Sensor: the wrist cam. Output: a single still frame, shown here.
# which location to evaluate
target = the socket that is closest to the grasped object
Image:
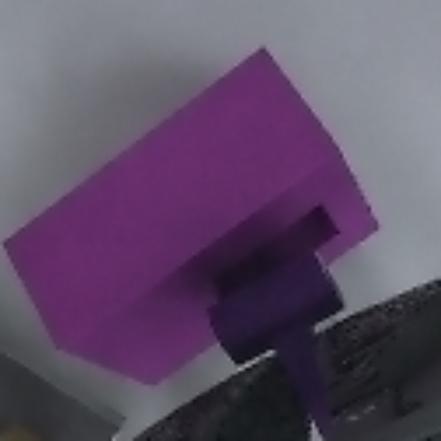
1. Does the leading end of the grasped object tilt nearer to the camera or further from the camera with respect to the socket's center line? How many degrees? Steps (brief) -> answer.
If it were straight, the grasped object would be seen about 67° from end-on
It's seen about 85° from end-on
Its rear end leans 85 - 67 = 18° further from the camera, so its leading end points nearer to the camera
Final answer: Nearer, 18°
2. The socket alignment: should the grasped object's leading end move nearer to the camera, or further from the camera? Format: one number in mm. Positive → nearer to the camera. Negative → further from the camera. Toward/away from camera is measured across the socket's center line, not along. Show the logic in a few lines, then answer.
Leading end at [260, 279], socket at [273, 259]
Gap along the axis ≈ 4.9 mm
Pushed straight in, it lands at [248, 259]
Its miss has a component of 13.5 px nearer to the camera
Scale that way ≈ 2.01 px/mm
Offset = 13.5 / 2.01 = 6.7 mm
Final answer: -6.7
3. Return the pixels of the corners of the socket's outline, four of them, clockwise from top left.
[201, 288], [321, 203], [340, 232], [230, 310]
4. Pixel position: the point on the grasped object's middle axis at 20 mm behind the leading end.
[310, 368]
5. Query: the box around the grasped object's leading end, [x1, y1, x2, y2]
[204, 247, 316, 309]
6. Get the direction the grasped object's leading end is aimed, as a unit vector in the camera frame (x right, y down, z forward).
[-0.48, -0.87, 0.06]
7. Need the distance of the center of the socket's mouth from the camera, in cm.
18.3 cm
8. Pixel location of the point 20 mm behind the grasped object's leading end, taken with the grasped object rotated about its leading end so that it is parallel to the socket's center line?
[314, 361]
